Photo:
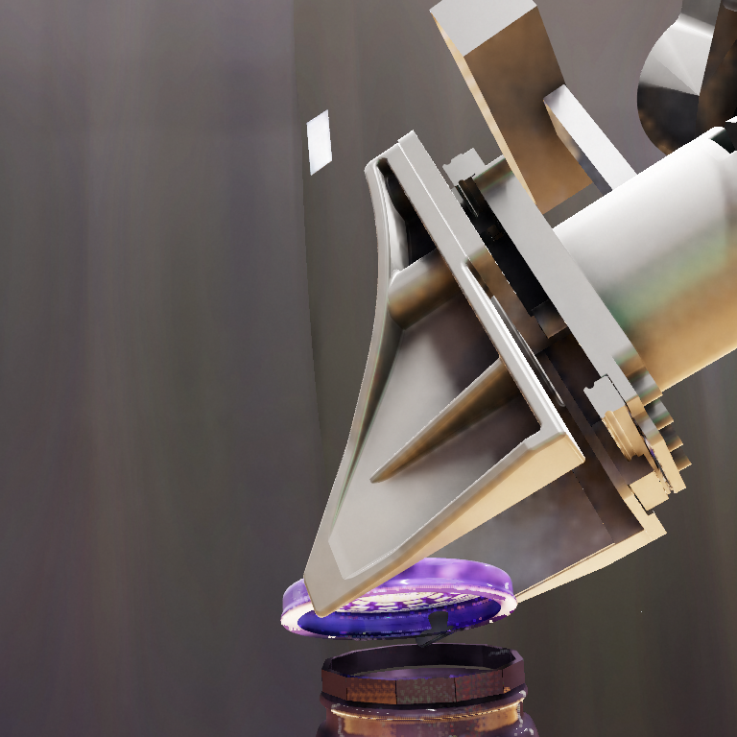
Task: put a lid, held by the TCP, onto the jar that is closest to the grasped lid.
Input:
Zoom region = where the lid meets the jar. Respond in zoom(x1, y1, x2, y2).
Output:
zoom(140, 287, 590, 737)
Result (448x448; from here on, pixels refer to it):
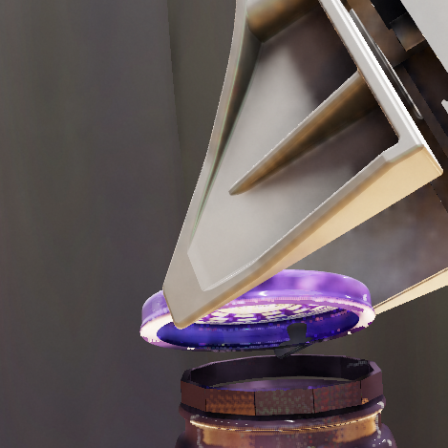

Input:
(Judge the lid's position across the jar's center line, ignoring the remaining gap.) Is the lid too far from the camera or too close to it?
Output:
Too close to the camera, by 14.7 mm.

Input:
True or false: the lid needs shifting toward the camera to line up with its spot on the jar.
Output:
False

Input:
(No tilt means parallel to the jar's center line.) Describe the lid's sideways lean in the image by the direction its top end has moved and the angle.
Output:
Left, 1.6°

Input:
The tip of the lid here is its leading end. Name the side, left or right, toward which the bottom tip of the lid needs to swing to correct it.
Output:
left

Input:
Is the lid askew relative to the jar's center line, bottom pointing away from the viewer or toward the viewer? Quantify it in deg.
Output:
toward, 18.6°

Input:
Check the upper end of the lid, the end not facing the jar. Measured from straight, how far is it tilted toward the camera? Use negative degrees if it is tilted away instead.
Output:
-18.6°
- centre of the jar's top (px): [279, 370]
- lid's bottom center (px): [257, 328]
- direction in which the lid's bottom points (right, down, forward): [0.06, 0.88, -0.46]
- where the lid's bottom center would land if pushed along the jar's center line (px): [260, 380]
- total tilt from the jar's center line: 18.7°
